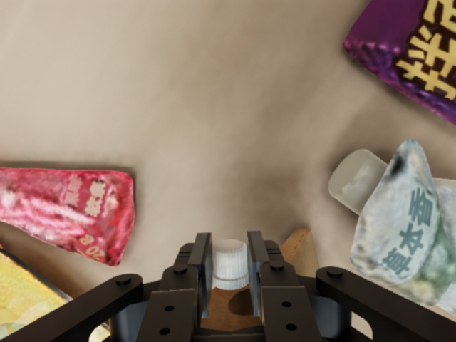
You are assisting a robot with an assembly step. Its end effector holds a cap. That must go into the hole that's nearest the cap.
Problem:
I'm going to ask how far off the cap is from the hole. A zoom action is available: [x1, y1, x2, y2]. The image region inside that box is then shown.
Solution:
[160, 192, 310, 342]
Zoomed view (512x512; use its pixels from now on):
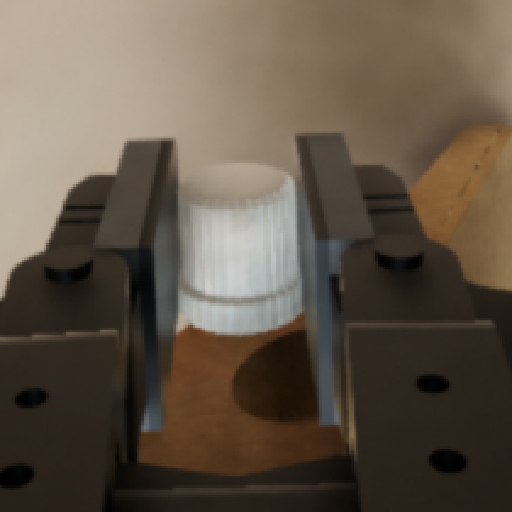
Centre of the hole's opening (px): x=310, y=370
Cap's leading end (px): x=241, y=305
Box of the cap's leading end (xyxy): [176, 275, 307, 338]
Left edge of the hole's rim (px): x=230, y=393
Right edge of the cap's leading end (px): x=307, y=299
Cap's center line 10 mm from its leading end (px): x=239, y=236
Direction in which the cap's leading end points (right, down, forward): [0.04, 0.99, 0.14]
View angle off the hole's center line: 60 deg
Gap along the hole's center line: 9.0 mm
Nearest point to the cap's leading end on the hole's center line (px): x=294, y=309
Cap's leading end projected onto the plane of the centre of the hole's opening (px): x=257, y=363
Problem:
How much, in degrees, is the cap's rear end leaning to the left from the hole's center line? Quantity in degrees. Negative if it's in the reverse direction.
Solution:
-12
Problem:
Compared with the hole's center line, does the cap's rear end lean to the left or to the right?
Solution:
Right
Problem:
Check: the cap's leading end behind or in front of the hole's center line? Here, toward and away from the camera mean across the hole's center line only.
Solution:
Behind
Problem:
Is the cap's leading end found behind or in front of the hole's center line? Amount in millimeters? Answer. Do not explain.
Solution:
Behind, 5.4 mm
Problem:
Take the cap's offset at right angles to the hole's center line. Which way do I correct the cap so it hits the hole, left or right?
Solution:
right
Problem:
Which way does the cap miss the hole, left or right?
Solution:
left
